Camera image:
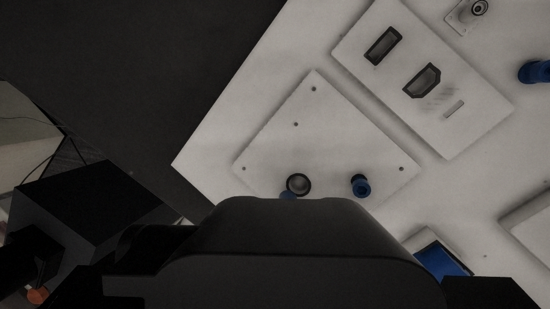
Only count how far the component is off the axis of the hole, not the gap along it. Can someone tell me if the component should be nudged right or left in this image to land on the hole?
It should be nudged right.
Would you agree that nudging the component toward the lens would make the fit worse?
No
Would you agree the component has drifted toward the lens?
No
